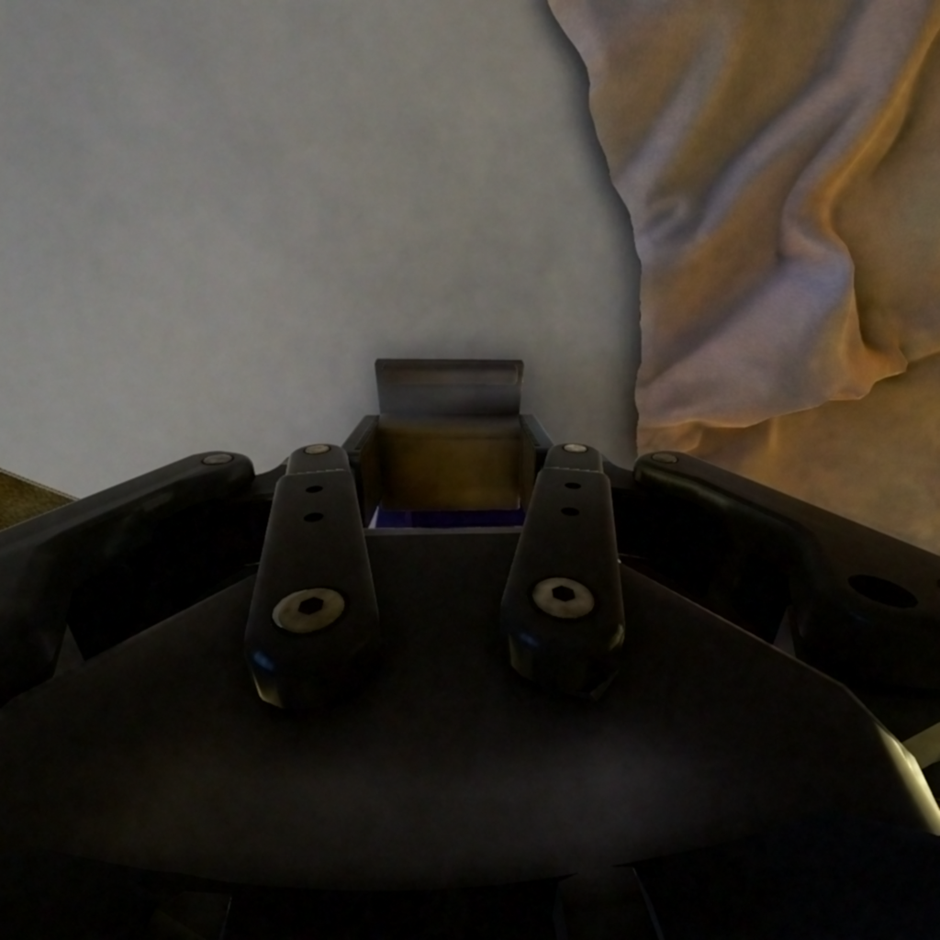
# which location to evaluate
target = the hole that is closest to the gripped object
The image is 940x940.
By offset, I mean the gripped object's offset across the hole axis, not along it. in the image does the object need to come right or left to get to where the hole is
right
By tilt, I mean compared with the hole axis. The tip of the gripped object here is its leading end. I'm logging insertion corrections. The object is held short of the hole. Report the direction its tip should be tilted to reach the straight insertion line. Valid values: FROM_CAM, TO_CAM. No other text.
FROM_CAM
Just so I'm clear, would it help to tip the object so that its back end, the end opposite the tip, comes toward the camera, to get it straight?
Yes
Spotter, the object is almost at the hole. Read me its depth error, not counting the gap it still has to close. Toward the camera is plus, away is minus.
-1.7 mm
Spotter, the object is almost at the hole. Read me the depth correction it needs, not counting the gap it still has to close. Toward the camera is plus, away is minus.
+1.7 mm
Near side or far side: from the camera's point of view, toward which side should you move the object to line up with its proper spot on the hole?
Near side
